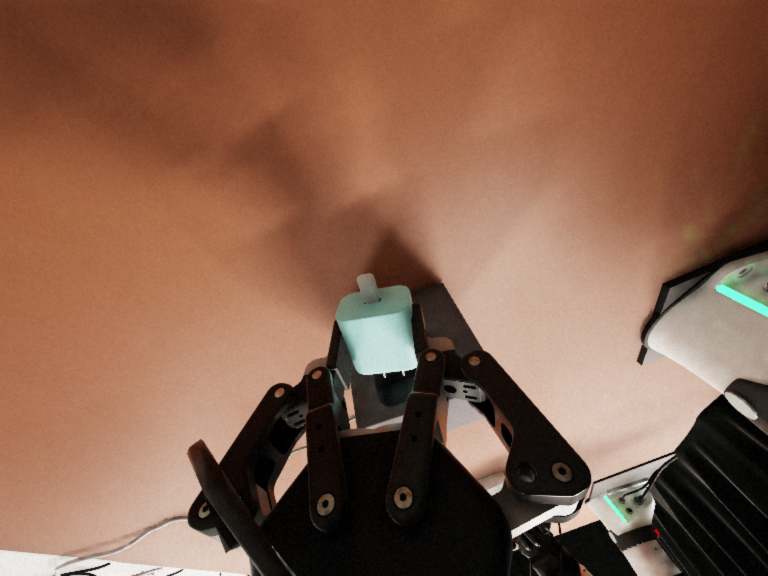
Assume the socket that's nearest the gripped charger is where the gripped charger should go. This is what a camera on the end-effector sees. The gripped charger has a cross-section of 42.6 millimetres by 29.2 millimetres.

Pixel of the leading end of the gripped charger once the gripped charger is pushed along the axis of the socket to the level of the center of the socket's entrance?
(399, 386)
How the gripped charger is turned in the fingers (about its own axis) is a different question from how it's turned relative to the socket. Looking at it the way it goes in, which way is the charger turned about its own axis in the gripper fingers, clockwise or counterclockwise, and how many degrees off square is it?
3° clockwise
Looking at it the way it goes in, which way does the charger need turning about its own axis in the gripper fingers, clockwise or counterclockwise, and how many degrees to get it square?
3° counterclockwise
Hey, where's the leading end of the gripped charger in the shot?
(394, 373)
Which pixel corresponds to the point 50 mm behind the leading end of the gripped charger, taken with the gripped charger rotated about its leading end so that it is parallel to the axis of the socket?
(375, 324)
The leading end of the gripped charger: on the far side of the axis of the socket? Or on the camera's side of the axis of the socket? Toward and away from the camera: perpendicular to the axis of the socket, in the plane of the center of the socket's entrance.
Camera's side
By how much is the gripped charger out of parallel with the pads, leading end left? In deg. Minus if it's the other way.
0
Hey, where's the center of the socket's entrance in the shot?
(407, 378)
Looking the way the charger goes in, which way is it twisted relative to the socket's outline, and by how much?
Clockwise, 15°
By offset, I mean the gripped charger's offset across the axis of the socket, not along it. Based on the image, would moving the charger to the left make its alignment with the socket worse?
Yes
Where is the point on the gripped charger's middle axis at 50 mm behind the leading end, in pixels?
(375, 312)
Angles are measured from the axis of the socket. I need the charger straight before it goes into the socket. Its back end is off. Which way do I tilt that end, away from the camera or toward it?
Toward the camera.
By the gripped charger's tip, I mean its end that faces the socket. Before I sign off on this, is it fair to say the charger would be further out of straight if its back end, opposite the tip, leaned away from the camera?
Yes
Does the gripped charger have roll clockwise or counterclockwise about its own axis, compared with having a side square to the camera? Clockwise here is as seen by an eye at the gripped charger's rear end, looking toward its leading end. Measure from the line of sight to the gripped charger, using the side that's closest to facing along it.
Clockwise
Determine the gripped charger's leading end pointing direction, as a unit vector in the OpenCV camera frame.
[0.24, 0.85, 0.47]
